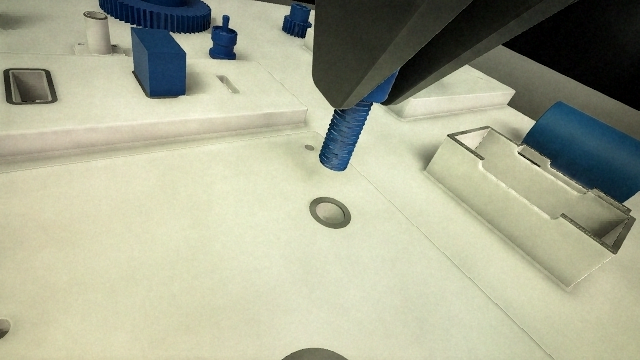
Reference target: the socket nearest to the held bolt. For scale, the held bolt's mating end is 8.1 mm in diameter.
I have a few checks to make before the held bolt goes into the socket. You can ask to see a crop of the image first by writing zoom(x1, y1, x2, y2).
zoom(240, 80, 400, 240)
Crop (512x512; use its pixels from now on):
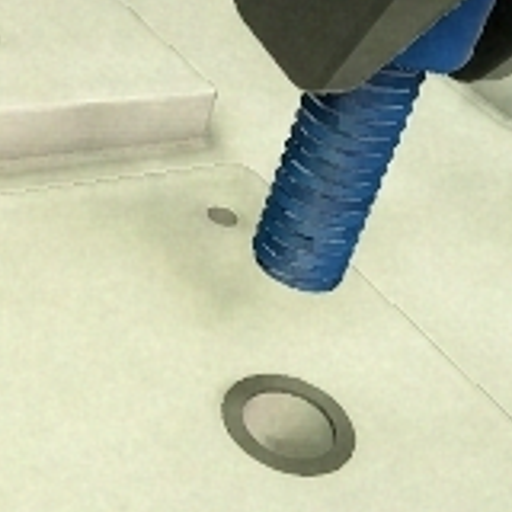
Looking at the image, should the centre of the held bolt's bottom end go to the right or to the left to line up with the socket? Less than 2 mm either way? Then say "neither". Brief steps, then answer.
Bottom at (296, 262), socket at (289, 422)
Gap along the axis ≈ 15.4 mm
Pushed straight in, it lands at (245, 394)
Its miss has a component of 51.1 px to the left
Scale that way ≈ 10.97 px/mm
Offset = 51.1 / 10.97 = 4.7 mm
Answer: Right
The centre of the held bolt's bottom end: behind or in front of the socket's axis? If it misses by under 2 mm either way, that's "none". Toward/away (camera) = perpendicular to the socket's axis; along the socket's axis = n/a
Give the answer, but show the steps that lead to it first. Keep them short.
Bottom at (296, 262), socket at (289, 422)
Gap along the axis ≈ 15.4 mm
Pushed straight in, it lands at (245, 394)
Its miss has a component of 9.3 px away from the viewer
Scale that way ≈ 7.27 px/mm
Offset = 9.3 / 7.27 = 1.3 mm
Answer: none
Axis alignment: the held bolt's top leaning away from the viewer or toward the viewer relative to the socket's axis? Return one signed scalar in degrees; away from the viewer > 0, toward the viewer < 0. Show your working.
Bottom at (296, 262)
10 mm back along its center line: (335, 158)
If it were straight, that would be at (336, 160)
The difference has a component of 1.8 px away from the viewer
At about 5.99 px/mm, that's 1.8 / 5.99 = 0.3 mm
Its top leans asin(0.3 / 10) = 2° that way, so its bottom points toward the viewer
Answer: 2
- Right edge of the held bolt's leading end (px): (342, 280)
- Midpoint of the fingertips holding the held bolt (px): (362, 57)
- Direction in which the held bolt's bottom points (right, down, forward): [-0.28, 0.77, 0.58]
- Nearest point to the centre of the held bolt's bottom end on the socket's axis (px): (346, 291)
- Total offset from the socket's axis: 4.8 mm
